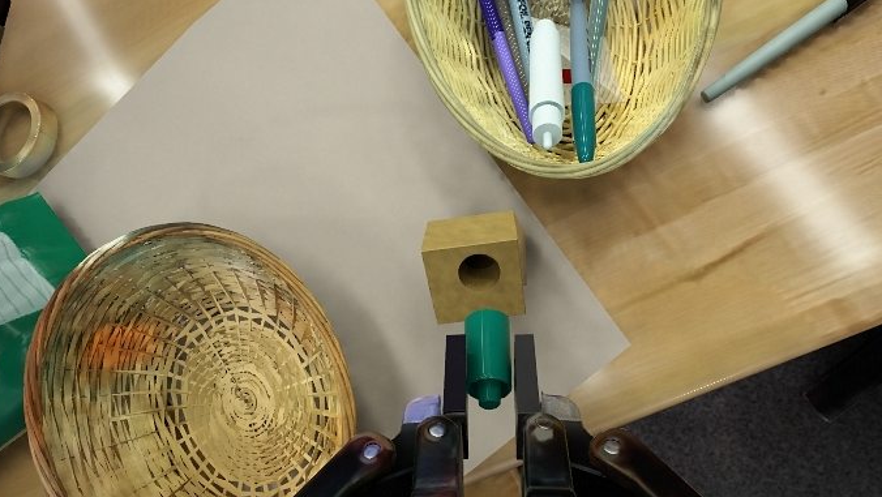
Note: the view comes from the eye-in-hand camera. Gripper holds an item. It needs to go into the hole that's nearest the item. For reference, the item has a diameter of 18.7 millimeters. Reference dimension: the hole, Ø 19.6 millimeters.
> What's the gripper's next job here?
Swing the item's rear end 16.7° closer to the camera, pivoting on its leading end. Shift the item 3.1 mm left and 3.9 mm closer to the camera. Then guide it straight in.
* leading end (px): [487, 324]
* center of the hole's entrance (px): [479, 272]
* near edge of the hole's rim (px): [479, 253]
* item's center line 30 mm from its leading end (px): [489, 389]
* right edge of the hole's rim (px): [500, 272]
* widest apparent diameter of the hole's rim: 42 px
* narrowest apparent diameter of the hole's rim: 37 px
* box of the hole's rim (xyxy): [458, 253, 500, 290]
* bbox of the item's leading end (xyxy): [464, 309, 510, 337]
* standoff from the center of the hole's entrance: 35.5 mm
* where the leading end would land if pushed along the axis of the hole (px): [486, 280]
